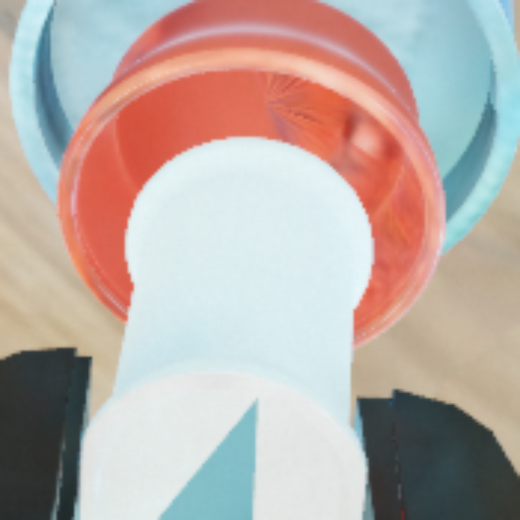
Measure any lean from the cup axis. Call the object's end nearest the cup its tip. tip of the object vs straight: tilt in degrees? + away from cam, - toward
+7°
